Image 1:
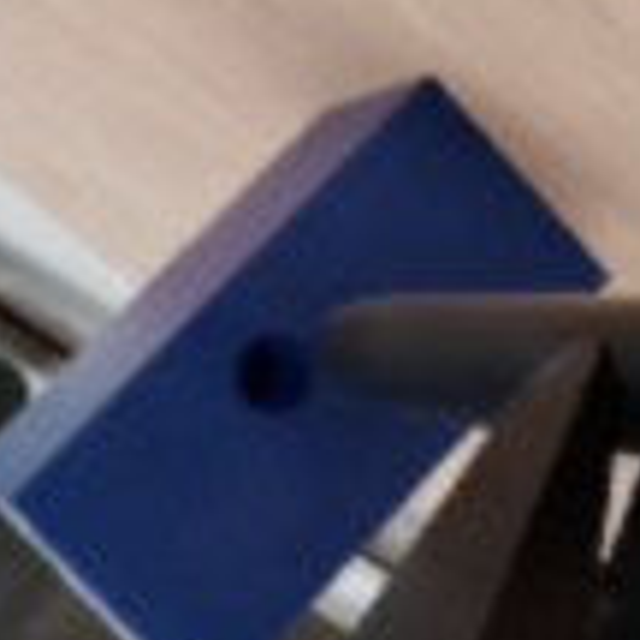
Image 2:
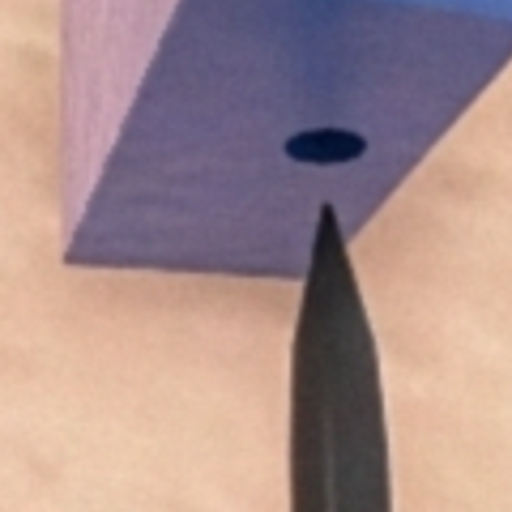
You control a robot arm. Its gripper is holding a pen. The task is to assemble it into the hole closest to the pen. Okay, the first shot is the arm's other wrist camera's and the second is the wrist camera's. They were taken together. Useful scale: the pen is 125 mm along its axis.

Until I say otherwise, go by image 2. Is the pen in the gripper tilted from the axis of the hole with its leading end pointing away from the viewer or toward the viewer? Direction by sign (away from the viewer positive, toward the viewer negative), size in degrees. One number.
0
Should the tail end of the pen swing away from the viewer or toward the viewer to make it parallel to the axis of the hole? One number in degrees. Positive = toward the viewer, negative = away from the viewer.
0
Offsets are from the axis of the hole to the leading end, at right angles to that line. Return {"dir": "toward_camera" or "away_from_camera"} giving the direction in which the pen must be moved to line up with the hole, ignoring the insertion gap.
{"dir": "toward_camera"}
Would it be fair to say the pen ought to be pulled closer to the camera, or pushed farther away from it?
pulled
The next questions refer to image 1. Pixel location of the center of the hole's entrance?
[273, 374]
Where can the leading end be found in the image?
[303, 346]
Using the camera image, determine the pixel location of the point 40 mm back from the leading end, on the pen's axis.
[485, 362]
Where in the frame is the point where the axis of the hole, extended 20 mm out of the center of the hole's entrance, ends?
[344, 384]
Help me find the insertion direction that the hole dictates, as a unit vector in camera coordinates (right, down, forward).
[-0.25, 0.08, 0.96]
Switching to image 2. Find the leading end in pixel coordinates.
[327, 204]
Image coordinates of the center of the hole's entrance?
[325, 146]
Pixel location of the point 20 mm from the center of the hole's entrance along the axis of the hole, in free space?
[337, 354]
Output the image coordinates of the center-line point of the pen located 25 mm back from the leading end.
[338, 469]
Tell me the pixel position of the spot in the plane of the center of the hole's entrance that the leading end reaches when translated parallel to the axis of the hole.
[324, 161]
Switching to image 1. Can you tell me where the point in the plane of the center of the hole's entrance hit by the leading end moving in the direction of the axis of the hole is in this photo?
[289, 345]
